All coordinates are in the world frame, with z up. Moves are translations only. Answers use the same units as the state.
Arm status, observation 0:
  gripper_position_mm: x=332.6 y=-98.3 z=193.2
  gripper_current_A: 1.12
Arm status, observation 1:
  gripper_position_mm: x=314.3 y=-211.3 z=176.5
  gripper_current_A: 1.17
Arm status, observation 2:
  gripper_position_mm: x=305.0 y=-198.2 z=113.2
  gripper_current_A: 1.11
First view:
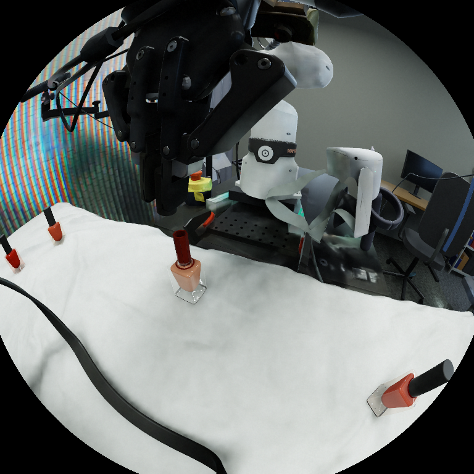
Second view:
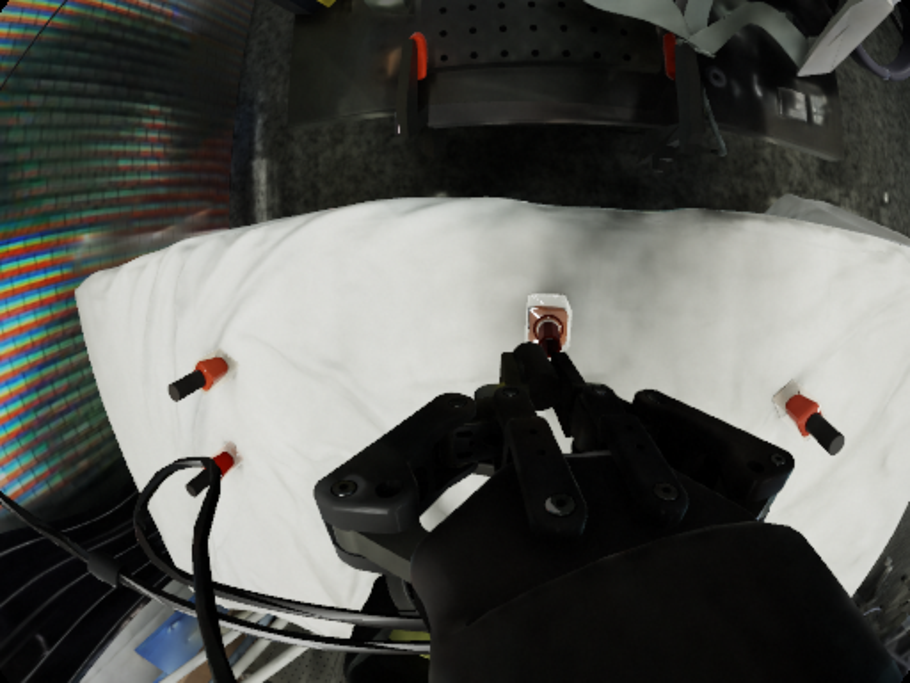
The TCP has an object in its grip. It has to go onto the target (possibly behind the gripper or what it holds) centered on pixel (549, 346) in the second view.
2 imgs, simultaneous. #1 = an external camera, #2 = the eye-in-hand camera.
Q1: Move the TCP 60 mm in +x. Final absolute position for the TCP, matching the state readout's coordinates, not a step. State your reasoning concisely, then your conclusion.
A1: Now at x=305.0 y=-198.2 z=113.2
Move by x=60.0 y=0.0 z=0.0
x: 305.0 + 60.0 = 365.0
y: -198.2 + 0.0 = -198.2
z: 113.2 + 0.0 = 113.2
Answer: x=365.0 y=-198.2 z=113.2
